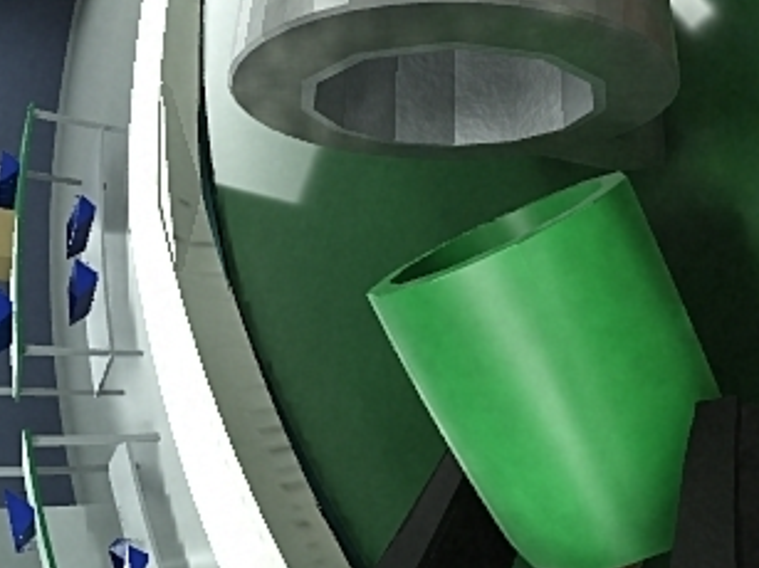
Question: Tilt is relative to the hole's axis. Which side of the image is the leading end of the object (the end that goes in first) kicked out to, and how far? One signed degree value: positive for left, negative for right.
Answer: 24°
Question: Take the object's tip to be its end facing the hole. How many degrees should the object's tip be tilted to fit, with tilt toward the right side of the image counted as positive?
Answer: 24°
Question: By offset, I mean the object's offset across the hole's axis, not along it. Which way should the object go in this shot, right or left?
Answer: It should go left.
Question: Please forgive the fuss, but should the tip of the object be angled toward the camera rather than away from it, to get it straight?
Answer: No
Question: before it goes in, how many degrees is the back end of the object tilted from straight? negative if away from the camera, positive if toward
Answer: -12°
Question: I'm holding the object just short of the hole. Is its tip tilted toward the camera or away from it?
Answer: Toward the camera.
